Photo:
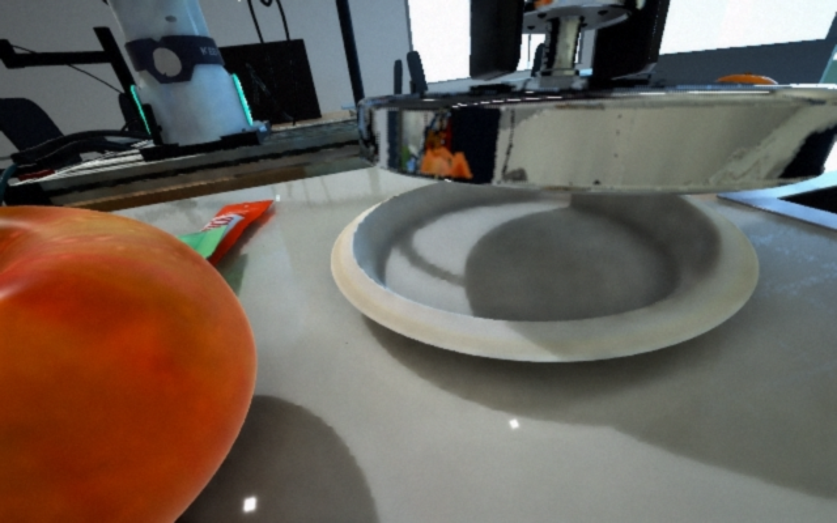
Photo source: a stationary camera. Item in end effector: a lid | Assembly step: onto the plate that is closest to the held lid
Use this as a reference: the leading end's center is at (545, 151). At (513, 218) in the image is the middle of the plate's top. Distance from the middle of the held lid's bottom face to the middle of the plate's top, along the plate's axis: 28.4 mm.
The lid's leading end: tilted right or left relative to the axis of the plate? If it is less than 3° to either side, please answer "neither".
Left
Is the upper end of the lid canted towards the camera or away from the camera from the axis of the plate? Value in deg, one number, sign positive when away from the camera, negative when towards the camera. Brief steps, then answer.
If it were straight, the lid would be seen about 77° from end-on
It's seen about 83° from end-on
Its upper end leans 83 - 77 = 6° away from the camera, so its leading end points towards the camera
Final answer: 6
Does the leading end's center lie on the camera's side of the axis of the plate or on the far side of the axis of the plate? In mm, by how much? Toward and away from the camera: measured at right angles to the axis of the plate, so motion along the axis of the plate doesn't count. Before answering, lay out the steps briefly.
Leading end at (545, 151), plate at (513, 218)
Gap along the axis ≈ 28.4 mm
Pushed straight on, it lands at (539, 225)
Its miss has a component of 6.0 px towards the camera
Scale that way ≈ 1.0 px/mm
Offset = 6.0 / 1.0 = 6.0 mm
Final answer: Camera's side, 6.0 mm
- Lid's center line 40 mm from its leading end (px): (565, 12)
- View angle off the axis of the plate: 67°
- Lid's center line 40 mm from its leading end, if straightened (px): (556, 11)
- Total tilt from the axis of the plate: 7°
